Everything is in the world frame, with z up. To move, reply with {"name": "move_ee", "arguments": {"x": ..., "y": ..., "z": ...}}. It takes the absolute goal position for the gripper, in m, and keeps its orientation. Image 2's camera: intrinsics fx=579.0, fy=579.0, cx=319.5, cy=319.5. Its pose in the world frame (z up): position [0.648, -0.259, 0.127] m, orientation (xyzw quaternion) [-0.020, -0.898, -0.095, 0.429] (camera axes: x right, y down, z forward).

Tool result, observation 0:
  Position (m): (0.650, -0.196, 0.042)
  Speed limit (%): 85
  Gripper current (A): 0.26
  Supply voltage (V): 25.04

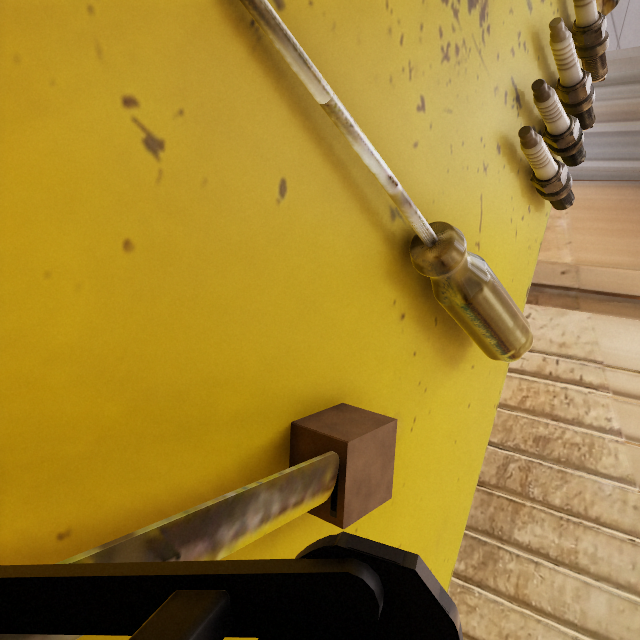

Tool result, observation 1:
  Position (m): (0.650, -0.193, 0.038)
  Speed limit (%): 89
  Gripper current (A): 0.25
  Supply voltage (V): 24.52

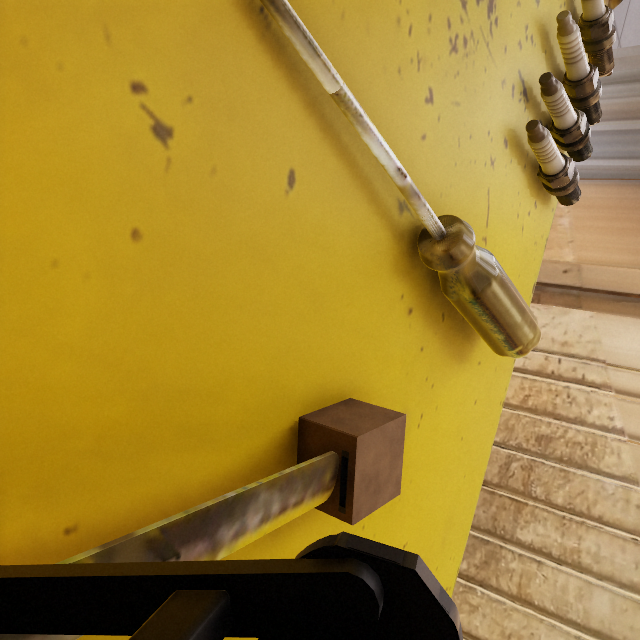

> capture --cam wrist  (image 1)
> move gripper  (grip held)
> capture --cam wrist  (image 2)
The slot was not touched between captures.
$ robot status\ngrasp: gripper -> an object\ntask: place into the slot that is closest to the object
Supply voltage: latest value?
24.52 V
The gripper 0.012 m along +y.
{"name": "move_ee", "arguments": {"x": 0.650, "y": -0.181, "z": 0.038}}
